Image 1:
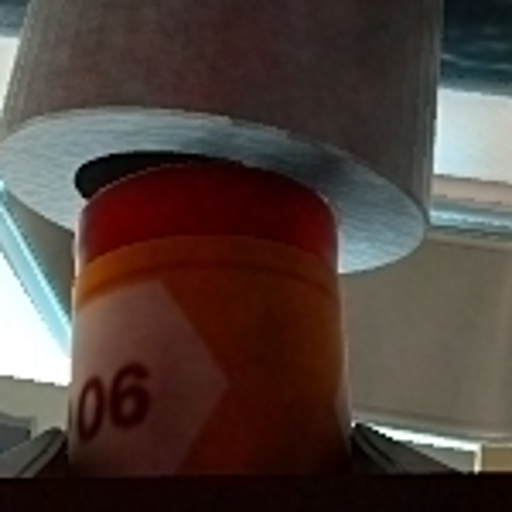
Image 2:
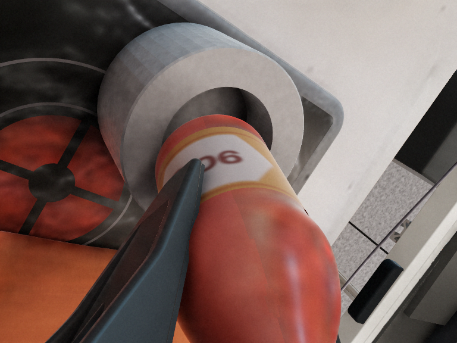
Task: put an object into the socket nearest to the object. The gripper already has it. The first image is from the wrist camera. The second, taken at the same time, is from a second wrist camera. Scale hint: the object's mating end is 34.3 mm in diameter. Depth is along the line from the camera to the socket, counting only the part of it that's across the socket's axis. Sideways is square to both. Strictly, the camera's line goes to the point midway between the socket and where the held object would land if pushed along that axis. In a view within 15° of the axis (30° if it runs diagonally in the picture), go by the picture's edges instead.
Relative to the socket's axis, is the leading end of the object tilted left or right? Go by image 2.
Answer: right
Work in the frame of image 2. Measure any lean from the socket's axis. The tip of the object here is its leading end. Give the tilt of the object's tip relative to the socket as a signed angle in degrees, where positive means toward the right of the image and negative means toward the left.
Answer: +10°
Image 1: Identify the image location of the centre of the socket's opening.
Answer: (205, 204)
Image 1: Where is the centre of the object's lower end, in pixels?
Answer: (205, 217)
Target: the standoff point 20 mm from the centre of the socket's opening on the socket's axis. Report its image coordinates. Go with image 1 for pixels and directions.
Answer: (182, 352)
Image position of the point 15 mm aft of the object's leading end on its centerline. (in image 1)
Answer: (207, 328)
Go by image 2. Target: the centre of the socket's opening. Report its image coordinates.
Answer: (219, 145)
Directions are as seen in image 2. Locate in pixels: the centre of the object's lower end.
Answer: (212, 165)
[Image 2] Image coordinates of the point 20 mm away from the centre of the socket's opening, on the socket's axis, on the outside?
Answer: (247, 174)
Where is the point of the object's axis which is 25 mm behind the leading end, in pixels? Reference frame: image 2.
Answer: (228, 210)
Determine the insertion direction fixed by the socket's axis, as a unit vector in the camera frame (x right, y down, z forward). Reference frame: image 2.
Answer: [-0.40, -0.43, 0.81]
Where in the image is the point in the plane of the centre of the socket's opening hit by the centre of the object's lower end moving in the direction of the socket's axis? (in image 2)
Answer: (207, 160)
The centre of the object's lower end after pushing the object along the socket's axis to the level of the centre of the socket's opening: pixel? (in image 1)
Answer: (210, 190)
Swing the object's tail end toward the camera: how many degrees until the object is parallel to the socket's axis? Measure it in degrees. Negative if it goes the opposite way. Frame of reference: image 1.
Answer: -9
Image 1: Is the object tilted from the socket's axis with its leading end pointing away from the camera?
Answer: yes
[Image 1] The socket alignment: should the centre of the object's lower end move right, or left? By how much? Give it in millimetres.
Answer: 0.3 mm left
